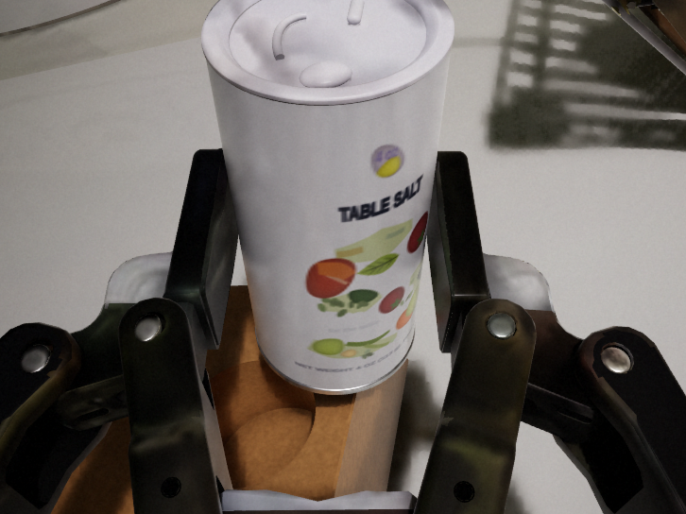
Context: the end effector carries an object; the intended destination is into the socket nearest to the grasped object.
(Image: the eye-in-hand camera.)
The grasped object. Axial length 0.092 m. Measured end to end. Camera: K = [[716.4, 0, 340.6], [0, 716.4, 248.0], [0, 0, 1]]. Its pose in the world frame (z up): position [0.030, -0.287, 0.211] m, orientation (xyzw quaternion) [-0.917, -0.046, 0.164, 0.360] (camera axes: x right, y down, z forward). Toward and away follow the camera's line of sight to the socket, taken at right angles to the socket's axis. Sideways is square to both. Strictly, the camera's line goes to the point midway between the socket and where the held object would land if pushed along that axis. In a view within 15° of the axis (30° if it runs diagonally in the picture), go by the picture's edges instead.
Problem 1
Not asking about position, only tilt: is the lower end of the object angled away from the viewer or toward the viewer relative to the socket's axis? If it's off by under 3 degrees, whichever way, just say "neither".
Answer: away
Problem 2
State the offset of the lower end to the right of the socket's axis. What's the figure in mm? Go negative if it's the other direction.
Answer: 34.0
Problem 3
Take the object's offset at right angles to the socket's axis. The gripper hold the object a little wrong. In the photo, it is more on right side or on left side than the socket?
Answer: Right side
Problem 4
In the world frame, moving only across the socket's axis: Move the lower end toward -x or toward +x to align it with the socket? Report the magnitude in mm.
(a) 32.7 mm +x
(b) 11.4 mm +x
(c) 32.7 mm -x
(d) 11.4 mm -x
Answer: c
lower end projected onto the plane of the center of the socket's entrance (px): (360, 382)
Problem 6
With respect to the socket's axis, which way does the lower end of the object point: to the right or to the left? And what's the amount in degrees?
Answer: 11 degrees left
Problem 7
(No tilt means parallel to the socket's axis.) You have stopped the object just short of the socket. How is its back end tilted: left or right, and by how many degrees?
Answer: Right, 11°
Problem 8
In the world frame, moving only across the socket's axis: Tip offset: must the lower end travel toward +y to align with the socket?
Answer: no
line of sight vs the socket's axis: 38 degrees
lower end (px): (335, 326)
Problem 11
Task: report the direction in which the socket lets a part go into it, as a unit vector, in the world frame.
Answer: [0.00, 0.00, -1.00]
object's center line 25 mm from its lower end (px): (333, 267)
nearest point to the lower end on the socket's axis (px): (208, 368)
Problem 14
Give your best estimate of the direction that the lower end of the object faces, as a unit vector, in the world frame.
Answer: [-0.27, 0.02, -0.96]
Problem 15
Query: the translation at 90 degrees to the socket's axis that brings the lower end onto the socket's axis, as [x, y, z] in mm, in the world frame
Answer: [-32.7, -13.8, 0.0]
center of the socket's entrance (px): (245, 420)
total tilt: 16 degrees
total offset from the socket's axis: 35.5 mm
